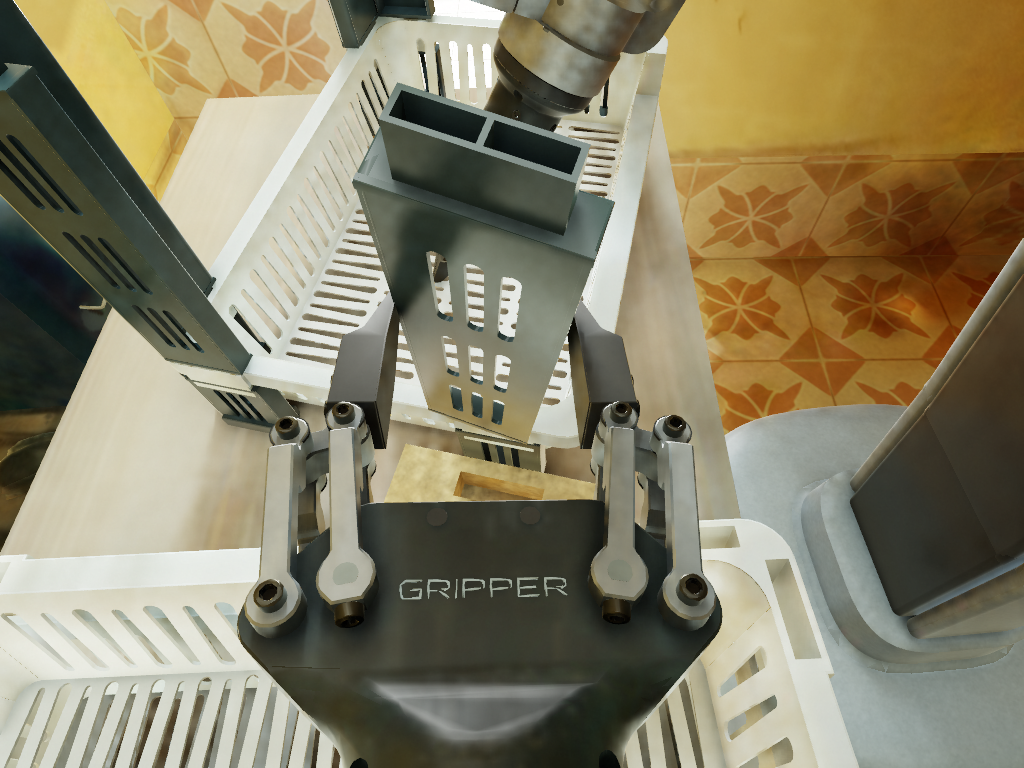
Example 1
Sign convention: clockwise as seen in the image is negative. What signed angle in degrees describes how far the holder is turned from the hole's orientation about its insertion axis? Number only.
-5
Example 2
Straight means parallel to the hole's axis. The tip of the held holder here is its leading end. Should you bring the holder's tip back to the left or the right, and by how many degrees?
The right, 3°
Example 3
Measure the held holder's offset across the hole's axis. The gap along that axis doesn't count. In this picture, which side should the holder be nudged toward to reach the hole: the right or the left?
It should be nudged toward the right.
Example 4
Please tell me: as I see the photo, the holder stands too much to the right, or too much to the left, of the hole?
Too much to the left
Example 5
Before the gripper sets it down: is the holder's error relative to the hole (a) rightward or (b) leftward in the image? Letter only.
b
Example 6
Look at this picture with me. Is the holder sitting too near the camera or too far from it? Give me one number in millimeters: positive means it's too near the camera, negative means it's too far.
-15 mm
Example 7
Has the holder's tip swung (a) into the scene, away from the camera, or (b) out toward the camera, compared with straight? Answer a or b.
a
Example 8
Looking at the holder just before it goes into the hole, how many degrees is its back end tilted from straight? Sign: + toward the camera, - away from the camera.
+16°
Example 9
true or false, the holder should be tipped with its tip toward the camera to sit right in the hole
true
